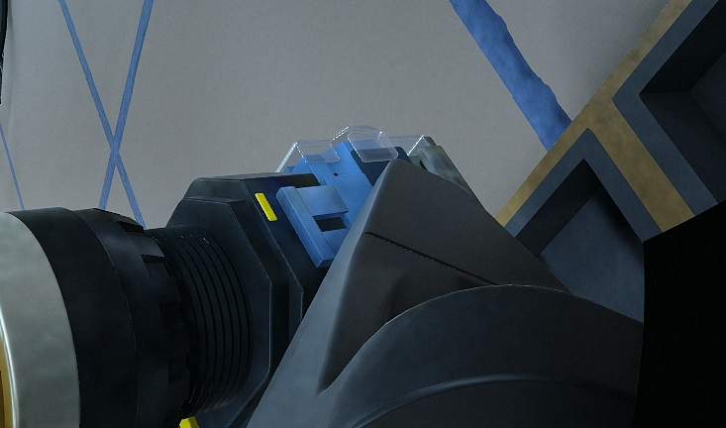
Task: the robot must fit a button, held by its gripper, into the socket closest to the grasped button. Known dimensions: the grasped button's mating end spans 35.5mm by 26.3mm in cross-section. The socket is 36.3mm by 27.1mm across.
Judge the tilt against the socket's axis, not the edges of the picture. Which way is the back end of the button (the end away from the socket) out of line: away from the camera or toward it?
Toward it

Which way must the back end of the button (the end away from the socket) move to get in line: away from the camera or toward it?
Away from the camera

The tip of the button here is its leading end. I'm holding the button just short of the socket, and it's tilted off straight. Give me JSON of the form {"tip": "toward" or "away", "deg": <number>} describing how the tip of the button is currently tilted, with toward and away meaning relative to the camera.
{"tip": "away", "deg": 10}

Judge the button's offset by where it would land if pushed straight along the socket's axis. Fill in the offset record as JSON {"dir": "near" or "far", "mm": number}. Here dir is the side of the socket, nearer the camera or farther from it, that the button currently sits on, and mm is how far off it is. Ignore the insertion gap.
{"dir": "near", "mm": 4}

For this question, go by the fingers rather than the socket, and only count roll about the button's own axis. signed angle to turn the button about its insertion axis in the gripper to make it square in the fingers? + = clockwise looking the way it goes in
-6°

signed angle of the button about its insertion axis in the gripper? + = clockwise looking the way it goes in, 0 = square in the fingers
+6°

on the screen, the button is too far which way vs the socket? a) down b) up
b

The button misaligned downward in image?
No
